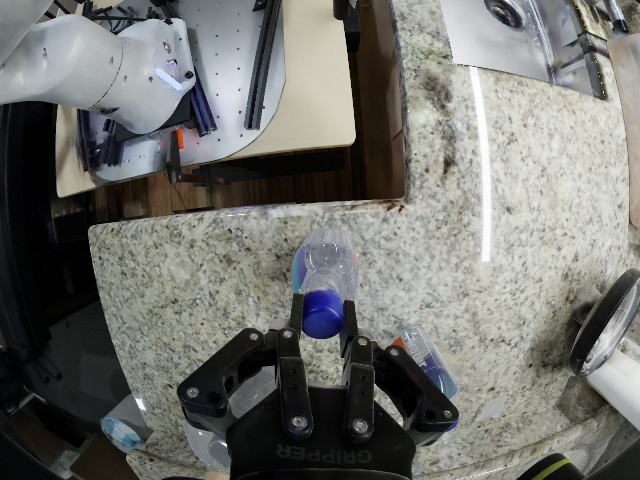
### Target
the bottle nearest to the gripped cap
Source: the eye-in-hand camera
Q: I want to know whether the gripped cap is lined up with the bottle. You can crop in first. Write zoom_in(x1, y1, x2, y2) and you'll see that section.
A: zoom_in(260, 240, 360, 340)
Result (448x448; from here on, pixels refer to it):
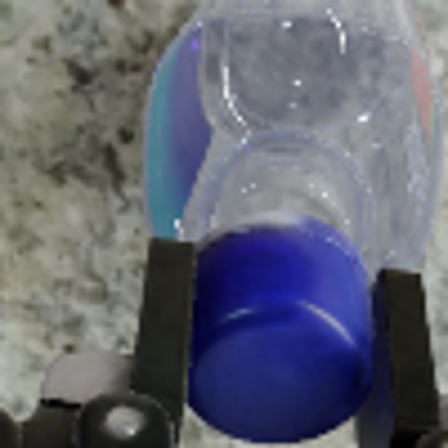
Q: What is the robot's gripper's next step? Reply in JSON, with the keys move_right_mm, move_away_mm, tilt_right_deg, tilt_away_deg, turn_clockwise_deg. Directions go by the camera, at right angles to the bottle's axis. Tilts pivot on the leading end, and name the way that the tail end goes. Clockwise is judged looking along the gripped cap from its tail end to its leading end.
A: {"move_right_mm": 0.0, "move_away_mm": -2.2, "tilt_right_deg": -5, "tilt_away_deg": -15, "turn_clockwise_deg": 0}
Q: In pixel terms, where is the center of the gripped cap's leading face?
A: (274, 287)
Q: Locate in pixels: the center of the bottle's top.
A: (280, 248)
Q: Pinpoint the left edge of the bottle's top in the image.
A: (206, 238)
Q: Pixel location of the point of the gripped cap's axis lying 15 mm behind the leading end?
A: (274, 347)
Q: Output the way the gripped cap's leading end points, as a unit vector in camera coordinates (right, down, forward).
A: [0.00, -0.42, 0.91]
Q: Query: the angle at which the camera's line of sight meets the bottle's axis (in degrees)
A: 21
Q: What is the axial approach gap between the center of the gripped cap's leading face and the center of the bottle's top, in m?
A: 0.013
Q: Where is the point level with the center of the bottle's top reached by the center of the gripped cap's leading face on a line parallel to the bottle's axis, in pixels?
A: (278, 260)
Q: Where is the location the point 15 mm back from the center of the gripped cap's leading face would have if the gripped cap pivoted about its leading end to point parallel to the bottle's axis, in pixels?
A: (269, 325)
